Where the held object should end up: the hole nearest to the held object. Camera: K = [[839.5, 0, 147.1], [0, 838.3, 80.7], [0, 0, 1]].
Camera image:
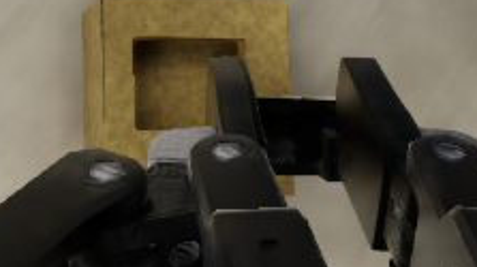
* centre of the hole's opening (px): [192, 82]
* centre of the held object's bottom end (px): [281, 134]
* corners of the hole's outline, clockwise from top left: [132, 37], [246, 37], [250, 127], [135, 130]
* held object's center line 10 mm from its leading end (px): [290, 144]
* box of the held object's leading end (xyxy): [226, 94, 337, 174]
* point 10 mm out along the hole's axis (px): [205, 79]
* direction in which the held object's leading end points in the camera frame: [-0.02, -0.12, 0.99]
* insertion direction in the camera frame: [-0.22, 0.07, 0.97]
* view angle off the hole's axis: 16°
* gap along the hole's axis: 14.0 mm
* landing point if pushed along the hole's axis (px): [258, 135]
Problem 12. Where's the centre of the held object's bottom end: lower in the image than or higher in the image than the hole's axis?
lower
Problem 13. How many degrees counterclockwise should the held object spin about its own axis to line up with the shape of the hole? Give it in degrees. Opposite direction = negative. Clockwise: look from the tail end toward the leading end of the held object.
1
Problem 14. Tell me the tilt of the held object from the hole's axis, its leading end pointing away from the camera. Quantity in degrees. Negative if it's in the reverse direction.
13
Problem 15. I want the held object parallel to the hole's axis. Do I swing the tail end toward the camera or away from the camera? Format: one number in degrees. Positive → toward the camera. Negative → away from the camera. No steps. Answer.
-13
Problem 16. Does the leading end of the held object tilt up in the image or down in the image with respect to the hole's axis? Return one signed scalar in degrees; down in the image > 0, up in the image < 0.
-10
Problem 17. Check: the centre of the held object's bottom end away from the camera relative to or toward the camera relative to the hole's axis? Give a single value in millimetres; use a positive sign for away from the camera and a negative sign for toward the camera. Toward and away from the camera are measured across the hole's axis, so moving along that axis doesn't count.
14.0
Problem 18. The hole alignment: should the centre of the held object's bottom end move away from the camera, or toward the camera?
toward
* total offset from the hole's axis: 19.3 mm
